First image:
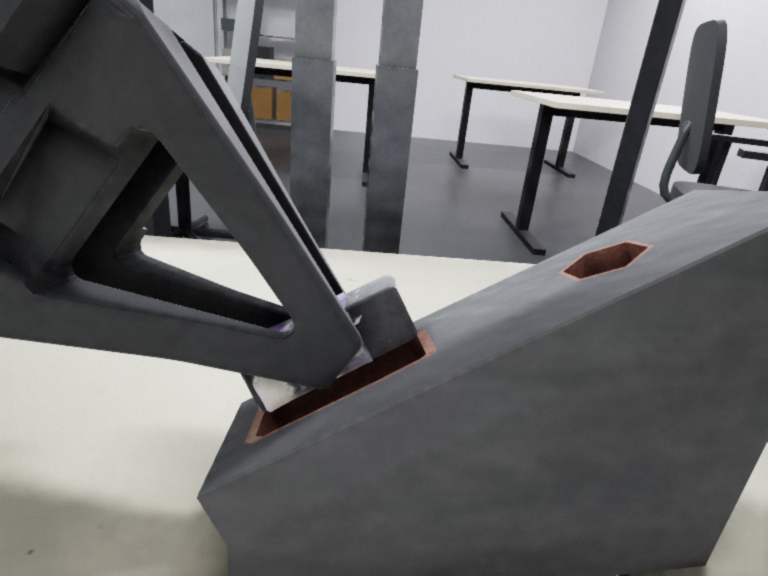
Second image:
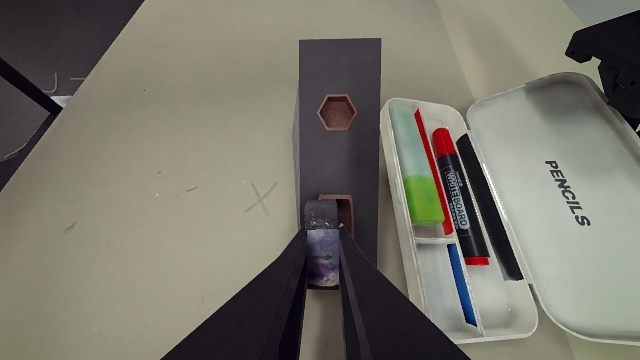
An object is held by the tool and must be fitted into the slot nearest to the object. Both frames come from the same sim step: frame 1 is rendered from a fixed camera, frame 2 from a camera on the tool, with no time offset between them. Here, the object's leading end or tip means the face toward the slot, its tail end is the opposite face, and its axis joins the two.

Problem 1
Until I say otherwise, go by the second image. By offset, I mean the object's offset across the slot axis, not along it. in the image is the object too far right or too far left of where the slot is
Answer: too far left

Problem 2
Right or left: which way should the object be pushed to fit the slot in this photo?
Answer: It should be pushed to the right.

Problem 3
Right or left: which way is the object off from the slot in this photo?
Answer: It's off to the left.

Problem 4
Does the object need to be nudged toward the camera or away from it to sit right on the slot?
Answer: Away from it
